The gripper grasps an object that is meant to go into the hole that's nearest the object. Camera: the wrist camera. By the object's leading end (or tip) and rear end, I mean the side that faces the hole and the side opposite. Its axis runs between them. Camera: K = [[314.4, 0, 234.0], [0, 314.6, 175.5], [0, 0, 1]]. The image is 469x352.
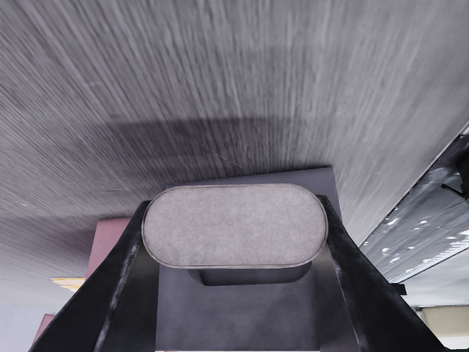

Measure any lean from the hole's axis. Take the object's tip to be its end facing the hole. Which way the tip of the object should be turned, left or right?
It should be turned to the right.
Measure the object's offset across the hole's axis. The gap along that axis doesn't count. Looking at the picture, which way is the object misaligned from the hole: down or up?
Up
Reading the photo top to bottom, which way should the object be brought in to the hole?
Toward the bottom
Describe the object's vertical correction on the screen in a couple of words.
Move it down
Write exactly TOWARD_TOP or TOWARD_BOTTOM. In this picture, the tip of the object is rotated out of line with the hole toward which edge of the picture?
TOWARD_TOP
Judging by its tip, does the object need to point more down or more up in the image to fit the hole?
down
